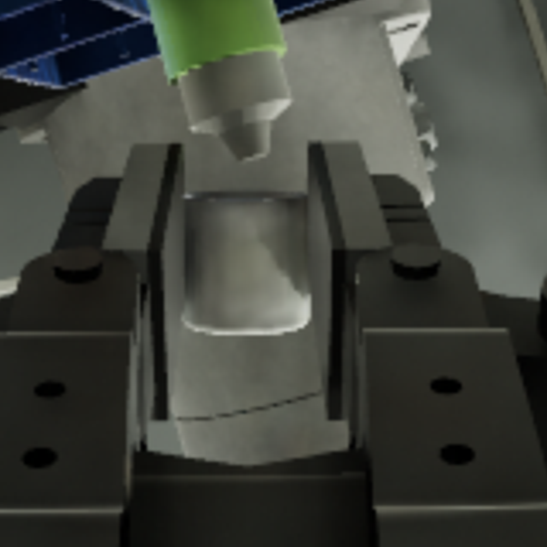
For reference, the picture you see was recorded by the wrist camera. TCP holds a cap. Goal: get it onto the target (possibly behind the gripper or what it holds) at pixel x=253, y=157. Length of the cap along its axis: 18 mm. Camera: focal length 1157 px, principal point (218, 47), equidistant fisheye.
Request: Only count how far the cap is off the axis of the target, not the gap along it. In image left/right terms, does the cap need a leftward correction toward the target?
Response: No

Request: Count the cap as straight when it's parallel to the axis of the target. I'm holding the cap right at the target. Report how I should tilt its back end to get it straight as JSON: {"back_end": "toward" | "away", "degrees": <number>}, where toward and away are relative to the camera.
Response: {"back_end": "toward", "degrees": 7.7}

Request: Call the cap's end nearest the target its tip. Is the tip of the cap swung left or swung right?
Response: It's swung right.

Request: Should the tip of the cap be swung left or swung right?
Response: It should be swung left.

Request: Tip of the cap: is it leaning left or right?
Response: Right.
